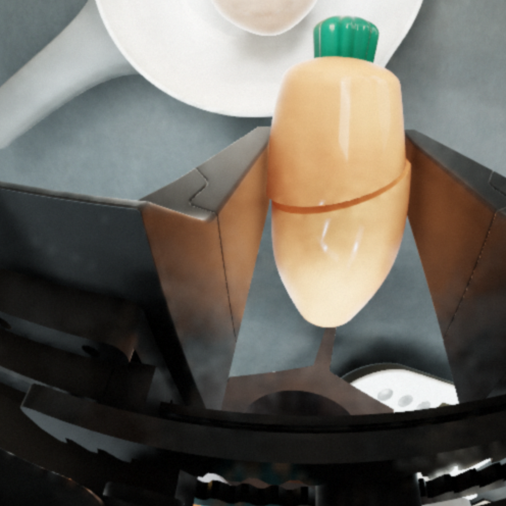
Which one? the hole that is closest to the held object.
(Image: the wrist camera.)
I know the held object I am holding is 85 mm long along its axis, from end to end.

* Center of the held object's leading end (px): (325, 323)
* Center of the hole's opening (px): (299, 433)
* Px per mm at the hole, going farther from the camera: 2.5
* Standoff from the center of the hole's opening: 0.0344 m
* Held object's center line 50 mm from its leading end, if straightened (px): (348, 161)
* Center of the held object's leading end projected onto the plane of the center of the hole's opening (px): (313, 393)
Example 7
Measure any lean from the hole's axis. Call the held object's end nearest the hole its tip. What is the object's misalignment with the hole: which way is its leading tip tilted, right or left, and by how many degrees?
Right, 1.9 degrees
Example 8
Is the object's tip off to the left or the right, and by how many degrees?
The right, 1.9°
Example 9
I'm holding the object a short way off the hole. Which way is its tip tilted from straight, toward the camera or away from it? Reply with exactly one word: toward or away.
toward
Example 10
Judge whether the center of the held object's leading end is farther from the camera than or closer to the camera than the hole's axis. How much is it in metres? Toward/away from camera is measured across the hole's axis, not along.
Farther, 0.0172 m
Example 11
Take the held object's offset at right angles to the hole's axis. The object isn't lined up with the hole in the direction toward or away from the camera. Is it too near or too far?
Too far
